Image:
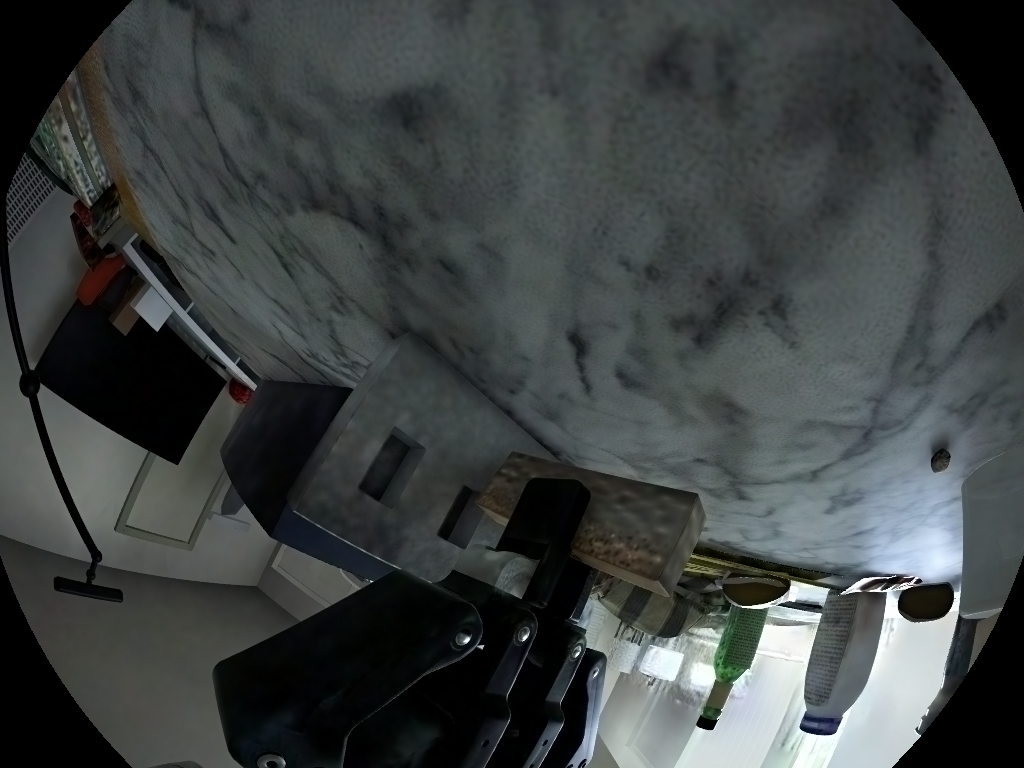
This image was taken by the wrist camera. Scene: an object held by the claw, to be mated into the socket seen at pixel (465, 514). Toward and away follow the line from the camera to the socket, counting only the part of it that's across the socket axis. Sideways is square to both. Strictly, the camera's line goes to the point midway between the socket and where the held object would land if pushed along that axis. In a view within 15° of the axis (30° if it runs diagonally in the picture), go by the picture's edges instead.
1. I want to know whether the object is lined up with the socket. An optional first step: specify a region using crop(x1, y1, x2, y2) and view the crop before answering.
crop(340, 270, 720, 650)
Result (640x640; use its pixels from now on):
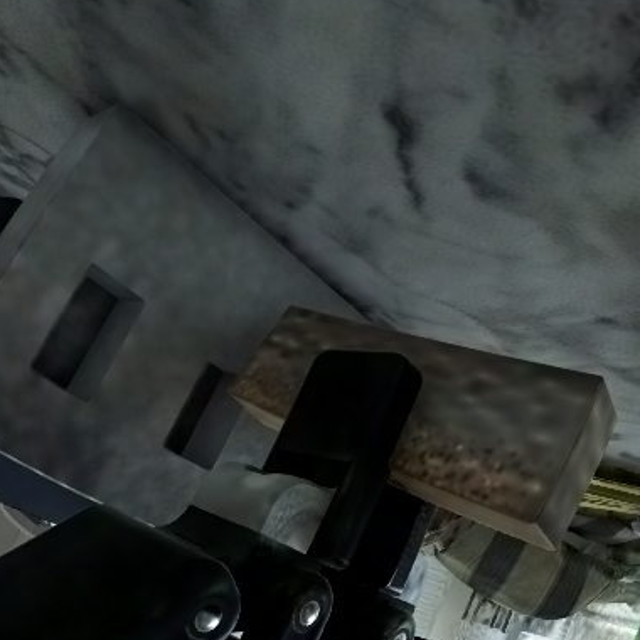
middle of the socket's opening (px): (211, 411)
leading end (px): (275, 363)
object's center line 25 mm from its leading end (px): (352, 392)
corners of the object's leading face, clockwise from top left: (289, 302), (322, 340), (261, 423), (223, 389)
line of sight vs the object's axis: 40.7°
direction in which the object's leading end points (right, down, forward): [-0.62, -0.03, 0.78]
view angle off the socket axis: 35.0°
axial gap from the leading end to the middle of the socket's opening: 11.6 mm
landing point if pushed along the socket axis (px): (245, 358)
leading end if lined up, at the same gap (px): (240, 421)
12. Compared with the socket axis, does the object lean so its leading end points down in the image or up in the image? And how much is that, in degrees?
7.2° up
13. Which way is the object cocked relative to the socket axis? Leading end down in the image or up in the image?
up
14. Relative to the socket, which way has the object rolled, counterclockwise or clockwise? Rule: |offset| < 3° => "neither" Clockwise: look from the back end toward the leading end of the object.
clockwise
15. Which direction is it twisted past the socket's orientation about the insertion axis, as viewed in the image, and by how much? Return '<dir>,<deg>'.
clockwise,7.8
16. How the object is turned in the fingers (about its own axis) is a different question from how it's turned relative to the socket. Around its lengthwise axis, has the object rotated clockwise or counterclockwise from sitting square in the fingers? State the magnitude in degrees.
3.9° clockwise
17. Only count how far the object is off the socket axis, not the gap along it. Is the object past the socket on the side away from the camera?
Yes
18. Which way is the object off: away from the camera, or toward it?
away
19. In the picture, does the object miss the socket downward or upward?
It misses upward in the picture.
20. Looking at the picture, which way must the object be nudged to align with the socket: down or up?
Down
